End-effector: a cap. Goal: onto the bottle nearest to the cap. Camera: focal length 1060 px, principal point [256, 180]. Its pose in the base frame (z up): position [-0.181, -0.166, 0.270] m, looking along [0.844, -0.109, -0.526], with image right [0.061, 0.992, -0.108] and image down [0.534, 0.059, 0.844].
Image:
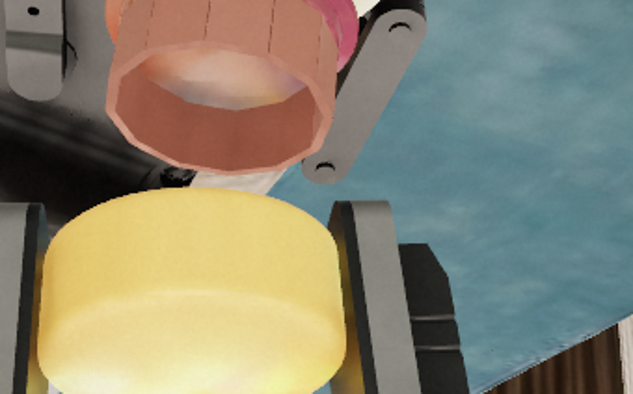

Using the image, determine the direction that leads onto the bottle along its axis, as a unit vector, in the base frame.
[0.00, 0.00, -1.00]
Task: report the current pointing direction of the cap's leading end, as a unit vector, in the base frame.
[0.01, -0.16, -0.99]
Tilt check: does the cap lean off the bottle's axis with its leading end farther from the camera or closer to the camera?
farther
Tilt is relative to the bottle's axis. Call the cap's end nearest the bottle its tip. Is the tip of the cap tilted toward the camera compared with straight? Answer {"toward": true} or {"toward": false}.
{"toward": false}
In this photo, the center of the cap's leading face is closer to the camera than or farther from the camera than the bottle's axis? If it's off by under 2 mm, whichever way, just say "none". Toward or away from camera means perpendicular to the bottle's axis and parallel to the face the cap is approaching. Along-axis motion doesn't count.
none
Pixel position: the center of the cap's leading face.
[194, 254]
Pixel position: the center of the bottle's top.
[217, 116]
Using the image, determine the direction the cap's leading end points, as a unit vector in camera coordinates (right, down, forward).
[-0.06, -0.84, 0.55]
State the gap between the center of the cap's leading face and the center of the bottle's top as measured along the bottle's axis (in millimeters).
23.1
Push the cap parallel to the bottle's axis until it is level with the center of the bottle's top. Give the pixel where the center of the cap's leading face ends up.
[216, 114]
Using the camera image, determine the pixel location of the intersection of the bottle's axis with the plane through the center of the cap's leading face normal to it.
[195, 256]
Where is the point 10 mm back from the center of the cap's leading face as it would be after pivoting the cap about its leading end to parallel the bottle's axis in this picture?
[183, 323]
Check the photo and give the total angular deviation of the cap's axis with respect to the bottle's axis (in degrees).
9.4
